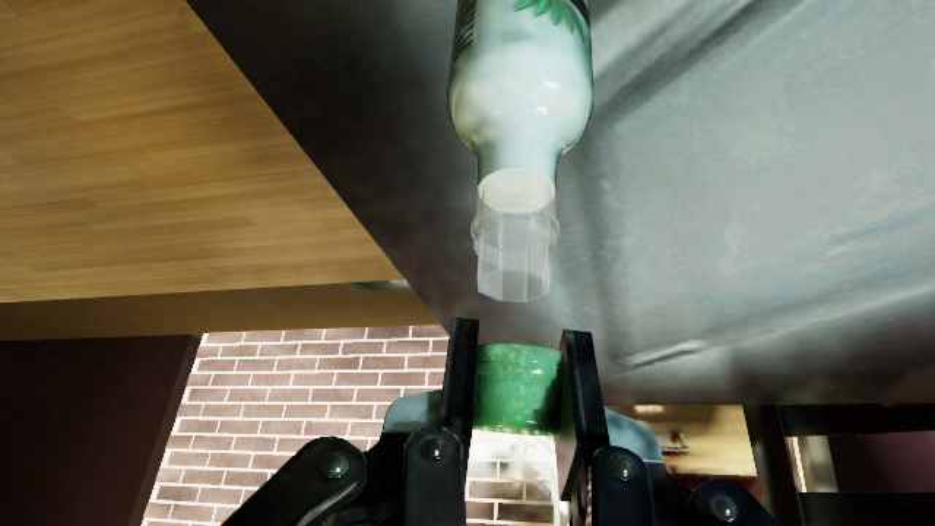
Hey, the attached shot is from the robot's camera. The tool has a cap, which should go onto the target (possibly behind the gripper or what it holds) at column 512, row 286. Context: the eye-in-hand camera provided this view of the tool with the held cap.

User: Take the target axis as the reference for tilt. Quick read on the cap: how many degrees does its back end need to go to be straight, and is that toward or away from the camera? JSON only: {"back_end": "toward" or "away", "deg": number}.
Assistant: {"back_end": "toward", "deg": 10}

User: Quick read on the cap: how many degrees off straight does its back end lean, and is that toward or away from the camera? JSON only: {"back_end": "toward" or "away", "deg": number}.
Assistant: {"back_end": "away", "deg": 10}

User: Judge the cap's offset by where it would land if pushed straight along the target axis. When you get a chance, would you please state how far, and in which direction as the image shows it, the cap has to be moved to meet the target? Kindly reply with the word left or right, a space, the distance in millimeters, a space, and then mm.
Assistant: left 1.7 mm

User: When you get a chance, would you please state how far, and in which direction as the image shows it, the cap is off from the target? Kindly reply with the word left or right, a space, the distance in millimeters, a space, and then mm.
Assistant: right 1.7 mm

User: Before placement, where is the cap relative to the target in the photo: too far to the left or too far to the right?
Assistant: It's too far to the right.

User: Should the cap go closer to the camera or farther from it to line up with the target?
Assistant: Closer

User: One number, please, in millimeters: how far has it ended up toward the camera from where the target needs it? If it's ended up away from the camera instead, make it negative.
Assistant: -2.3 mm

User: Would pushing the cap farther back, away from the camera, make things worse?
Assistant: Yes
